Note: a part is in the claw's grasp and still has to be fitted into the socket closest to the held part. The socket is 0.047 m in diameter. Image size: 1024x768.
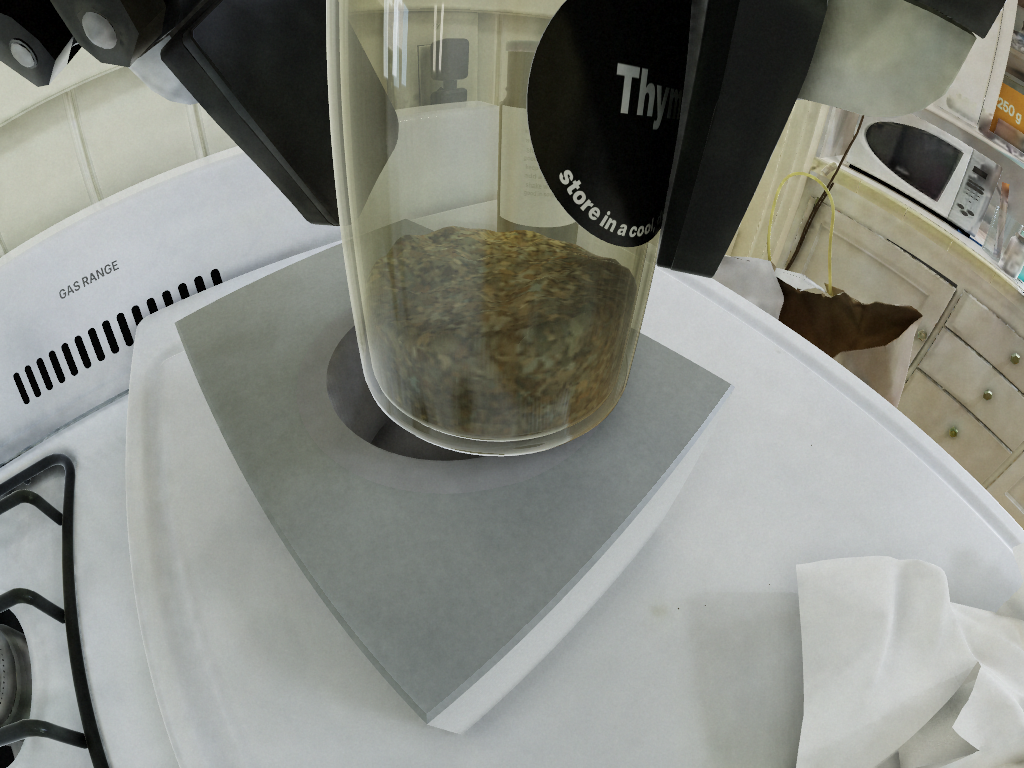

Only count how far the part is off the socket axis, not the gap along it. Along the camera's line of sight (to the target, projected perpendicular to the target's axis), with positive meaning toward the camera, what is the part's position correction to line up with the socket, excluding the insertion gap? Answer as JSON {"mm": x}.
{"mm": -6.4}
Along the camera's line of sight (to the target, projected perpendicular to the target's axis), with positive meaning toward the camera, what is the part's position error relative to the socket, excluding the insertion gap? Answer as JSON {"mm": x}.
{"mm": 6.4}
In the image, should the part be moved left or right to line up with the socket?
Left
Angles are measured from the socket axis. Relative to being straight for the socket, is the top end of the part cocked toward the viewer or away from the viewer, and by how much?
Away from the viewer, 4°
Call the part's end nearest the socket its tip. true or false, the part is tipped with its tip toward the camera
true
